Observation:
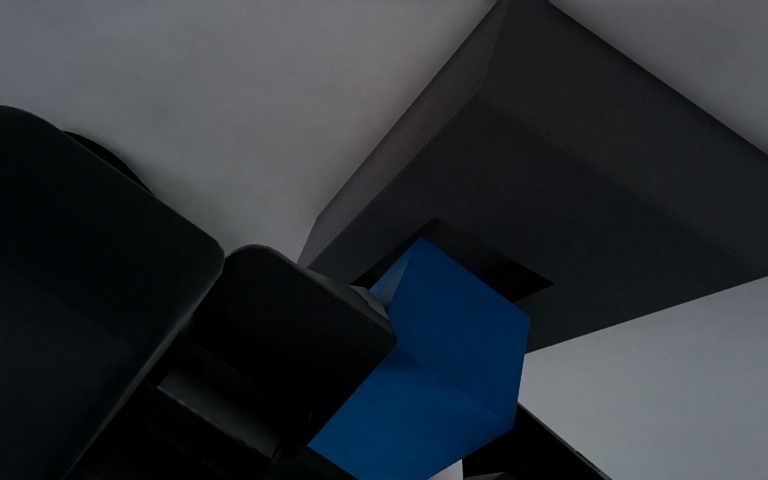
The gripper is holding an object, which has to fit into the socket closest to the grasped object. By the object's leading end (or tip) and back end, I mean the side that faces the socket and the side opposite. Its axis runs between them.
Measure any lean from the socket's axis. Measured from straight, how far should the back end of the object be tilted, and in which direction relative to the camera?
22°, away from the camera

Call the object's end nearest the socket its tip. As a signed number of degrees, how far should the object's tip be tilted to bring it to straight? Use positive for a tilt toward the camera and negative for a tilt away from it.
+22°

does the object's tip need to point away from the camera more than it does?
no

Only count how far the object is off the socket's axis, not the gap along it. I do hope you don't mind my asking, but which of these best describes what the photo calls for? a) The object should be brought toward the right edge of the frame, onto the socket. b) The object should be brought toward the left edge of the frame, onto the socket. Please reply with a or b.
a

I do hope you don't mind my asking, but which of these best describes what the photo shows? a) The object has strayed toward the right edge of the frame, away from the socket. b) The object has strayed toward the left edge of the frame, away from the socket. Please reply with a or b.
b

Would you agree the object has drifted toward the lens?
No
